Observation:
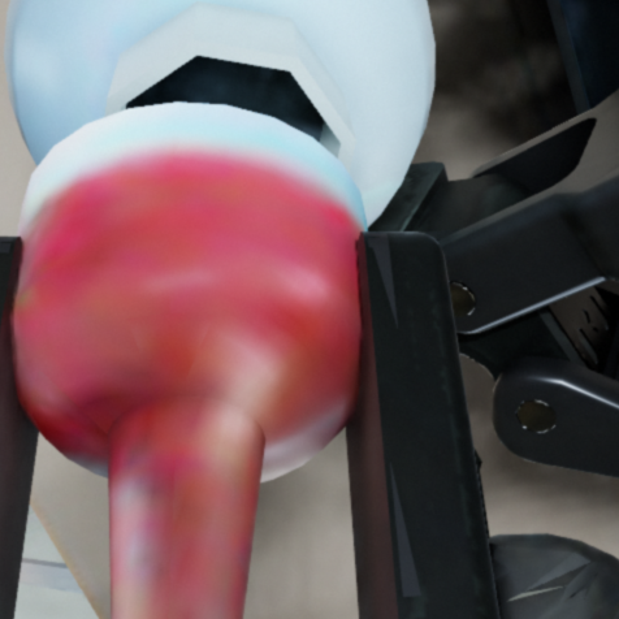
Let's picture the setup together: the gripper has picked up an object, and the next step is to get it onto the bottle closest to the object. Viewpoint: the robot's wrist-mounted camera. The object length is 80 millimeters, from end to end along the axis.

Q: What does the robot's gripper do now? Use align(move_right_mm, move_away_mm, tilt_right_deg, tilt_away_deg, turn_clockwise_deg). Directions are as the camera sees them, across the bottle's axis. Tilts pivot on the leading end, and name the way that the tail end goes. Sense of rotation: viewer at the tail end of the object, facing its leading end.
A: align(2.5, -2.8, 1, -22, 0)
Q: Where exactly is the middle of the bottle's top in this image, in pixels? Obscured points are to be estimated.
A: [223, 169]
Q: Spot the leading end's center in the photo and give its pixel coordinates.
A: [196, 228]
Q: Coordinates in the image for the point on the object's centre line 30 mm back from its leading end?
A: [183, 520]
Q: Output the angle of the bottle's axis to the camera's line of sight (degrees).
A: 21 degrees
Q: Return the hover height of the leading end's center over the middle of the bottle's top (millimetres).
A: 7.8 mm
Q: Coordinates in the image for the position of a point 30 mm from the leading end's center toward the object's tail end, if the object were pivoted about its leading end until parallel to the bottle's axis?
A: [189, 402]
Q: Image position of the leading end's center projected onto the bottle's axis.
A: [224, 200]
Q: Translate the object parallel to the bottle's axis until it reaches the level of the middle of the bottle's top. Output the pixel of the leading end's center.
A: [197, 195]
